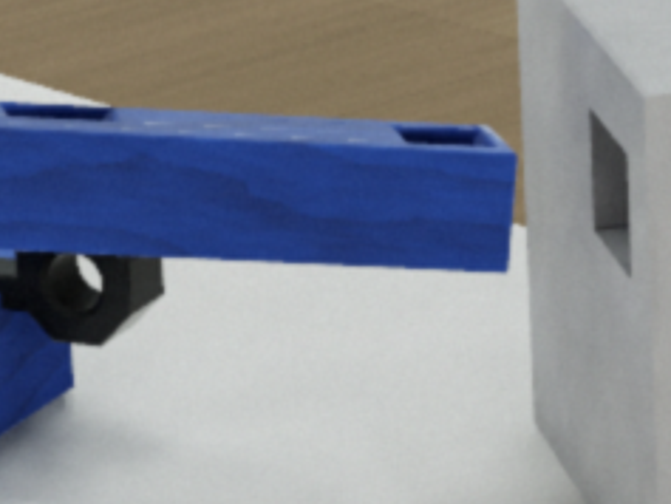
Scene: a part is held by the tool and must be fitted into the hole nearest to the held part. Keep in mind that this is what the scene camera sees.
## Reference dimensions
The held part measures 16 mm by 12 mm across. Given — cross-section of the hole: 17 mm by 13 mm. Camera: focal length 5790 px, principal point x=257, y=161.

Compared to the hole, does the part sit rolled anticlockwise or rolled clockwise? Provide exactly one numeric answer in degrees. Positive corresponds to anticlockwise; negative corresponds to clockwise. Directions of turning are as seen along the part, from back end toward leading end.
6
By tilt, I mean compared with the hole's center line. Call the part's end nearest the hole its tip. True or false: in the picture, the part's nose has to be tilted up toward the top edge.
True
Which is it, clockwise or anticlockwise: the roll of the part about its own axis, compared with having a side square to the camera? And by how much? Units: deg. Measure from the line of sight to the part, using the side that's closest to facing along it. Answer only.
Clockwise, 10°
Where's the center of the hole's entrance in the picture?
x=610, y=192
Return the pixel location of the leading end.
x=499, y=198
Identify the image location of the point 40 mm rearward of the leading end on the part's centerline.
x=98, y=179
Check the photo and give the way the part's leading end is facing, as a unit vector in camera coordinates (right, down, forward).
[0.99, 0.05, 0.14]
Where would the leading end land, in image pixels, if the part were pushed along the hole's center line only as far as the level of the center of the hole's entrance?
x=609, y=188
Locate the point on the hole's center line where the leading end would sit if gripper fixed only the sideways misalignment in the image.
x=500, y=203
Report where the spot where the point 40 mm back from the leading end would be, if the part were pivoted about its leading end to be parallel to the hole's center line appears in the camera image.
x=100, y=238
